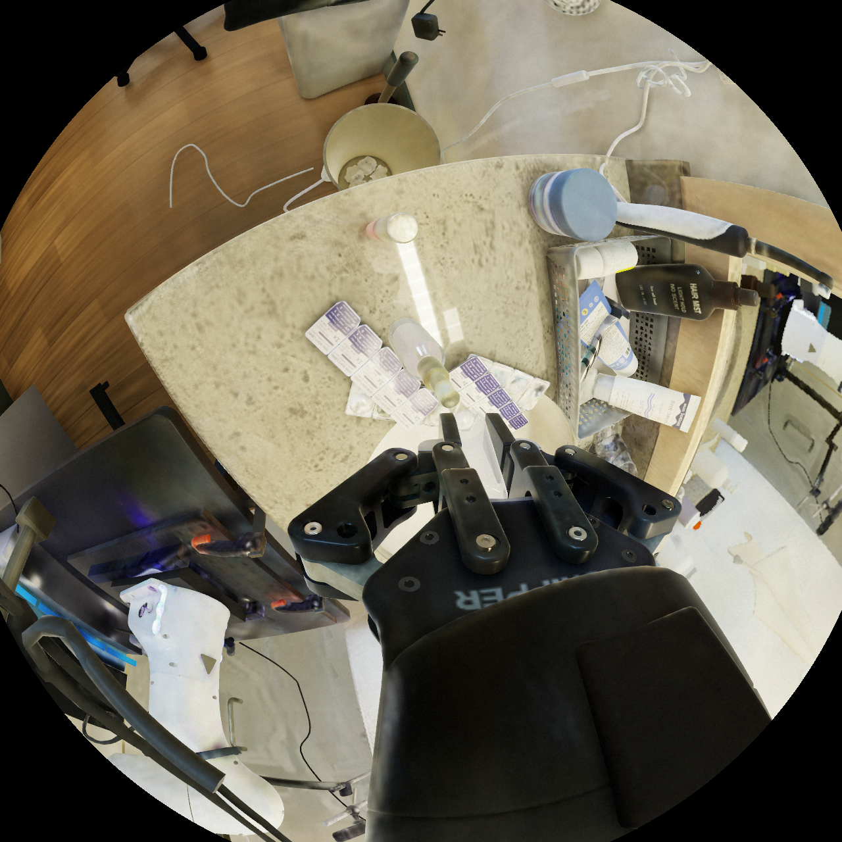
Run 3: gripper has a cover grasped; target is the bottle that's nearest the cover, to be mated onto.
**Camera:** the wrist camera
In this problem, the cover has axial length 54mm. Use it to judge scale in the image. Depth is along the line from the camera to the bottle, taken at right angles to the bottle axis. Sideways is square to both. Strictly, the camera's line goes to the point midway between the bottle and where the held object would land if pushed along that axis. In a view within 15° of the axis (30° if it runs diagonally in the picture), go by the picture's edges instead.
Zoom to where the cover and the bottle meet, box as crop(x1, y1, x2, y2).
crop(420, 380, 540, 500)
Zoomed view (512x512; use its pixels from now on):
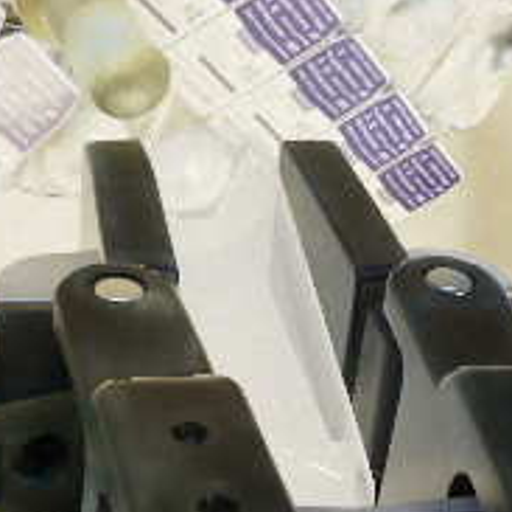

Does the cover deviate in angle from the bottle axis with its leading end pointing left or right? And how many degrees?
right, 12 degrees

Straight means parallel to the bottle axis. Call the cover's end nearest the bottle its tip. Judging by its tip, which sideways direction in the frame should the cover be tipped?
Left

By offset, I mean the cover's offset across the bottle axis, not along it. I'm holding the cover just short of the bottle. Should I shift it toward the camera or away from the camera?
I should shift it toward the camera.

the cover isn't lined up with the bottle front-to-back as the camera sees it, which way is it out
back, away from the camera

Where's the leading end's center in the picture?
[198, 189]

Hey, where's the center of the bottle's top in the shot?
[134, 87]

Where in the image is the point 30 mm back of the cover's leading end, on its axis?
[239, 352]

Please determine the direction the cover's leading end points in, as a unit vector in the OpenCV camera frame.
[-0.05, -0.60, 0.80]

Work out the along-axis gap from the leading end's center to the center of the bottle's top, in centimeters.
2.3 cm

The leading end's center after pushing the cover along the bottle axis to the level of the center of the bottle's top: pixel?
[139, 100]
